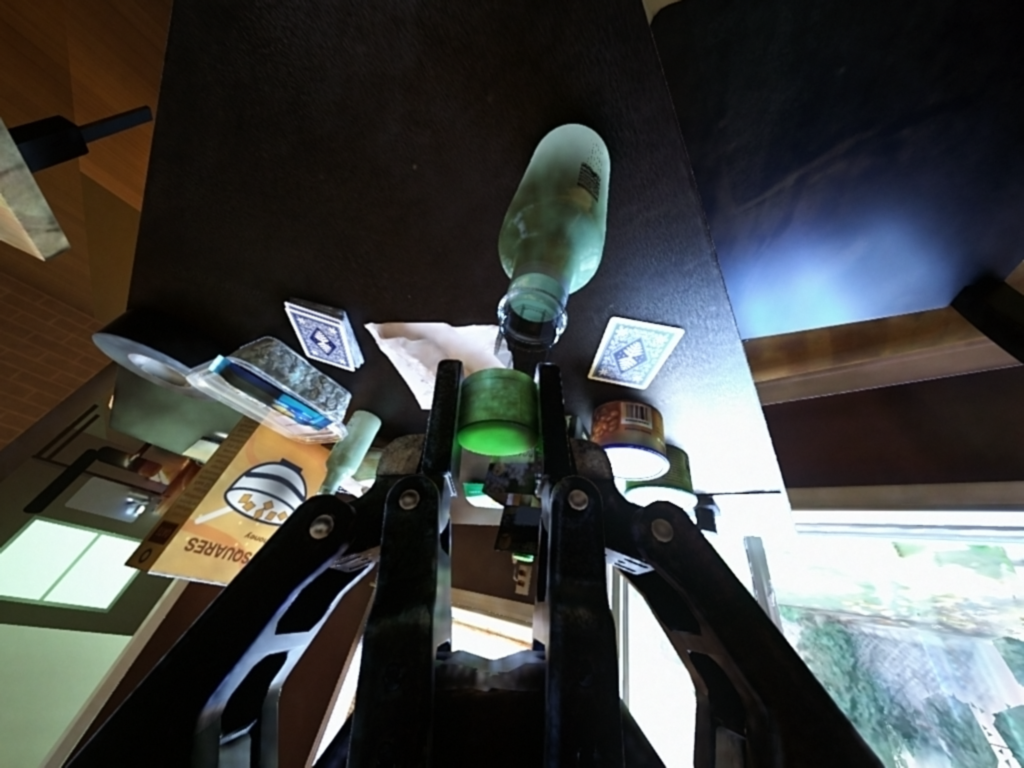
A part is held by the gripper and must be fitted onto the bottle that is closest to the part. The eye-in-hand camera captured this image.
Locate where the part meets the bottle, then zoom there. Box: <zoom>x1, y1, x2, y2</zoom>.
<zoom>420, 290, 610, 480</zoom>
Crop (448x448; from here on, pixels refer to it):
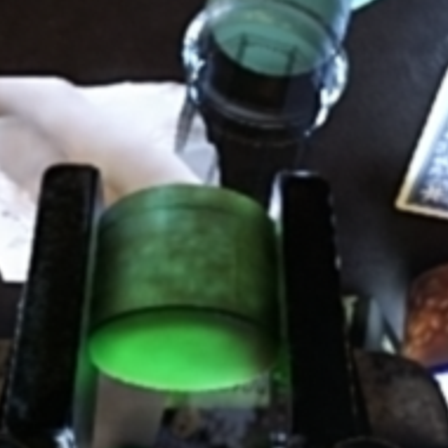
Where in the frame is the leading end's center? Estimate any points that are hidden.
(187, 237)
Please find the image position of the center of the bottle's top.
(241, 151)
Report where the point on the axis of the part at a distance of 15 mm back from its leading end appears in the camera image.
(184, 335)
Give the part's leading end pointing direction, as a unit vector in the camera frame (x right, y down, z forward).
[0.01, -0.83, 0.56]
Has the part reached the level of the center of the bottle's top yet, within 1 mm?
no
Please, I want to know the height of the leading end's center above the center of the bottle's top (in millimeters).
11.6 mm
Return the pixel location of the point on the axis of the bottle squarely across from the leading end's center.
(224, 215)
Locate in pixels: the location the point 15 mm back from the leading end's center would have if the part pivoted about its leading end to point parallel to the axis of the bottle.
(161, 330)
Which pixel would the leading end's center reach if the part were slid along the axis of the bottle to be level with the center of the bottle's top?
(205, 175)
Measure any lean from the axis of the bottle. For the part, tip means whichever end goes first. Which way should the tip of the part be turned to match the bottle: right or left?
Right
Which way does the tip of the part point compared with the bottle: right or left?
Left
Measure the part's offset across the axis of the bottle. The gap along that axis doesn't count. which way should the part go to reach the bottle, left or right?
right
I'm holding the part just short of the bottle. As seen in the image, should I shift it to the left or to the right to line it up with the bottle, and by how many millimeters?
To the right, 4.0 mm
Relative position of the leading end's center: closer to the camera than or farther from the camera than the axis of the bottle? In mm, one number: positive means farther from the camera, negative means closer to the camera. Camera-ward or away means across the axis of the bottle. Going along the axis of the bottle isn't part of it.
+7.4
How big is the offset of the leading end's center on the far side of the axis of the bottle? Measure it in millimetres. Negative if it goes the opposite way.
+7.4
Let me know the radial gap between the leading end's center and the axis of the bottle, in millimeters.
8.4 mm
